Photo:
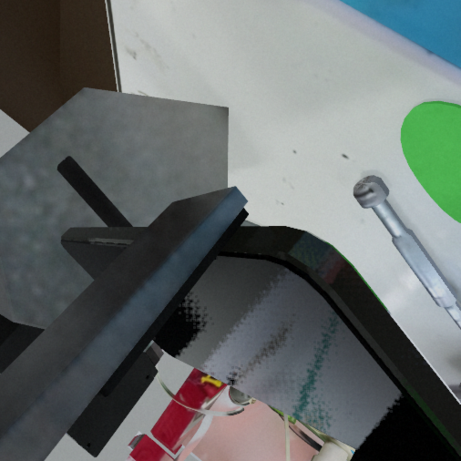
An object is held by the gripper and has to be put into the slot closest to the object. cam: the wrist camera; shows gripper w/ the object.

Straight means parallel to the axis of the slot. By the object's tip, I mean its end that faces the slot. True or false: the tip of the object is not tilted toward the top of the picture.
False
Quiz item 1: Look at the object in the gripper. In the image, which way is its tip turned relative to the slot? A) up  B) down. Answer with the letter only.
A
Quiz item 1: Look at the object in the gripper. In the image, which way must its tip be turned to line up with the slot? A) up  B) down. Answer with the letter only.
B
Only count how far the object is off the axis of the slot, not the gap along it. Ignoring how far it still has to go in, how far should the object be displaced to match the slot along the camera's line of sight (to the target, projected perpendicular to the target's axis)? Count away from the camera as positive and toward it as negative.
+6.3 mm
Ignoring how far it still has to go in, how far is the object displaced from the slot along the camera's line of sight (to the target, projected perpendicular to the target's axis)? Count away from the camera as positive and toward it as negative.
-6.3 mm
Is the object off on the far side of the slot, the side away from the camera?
No
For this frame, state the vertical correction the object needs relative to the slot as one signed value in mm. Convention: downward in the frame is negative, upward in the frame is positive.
+33.5 mm
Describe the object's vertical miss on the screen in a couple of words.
Too far down
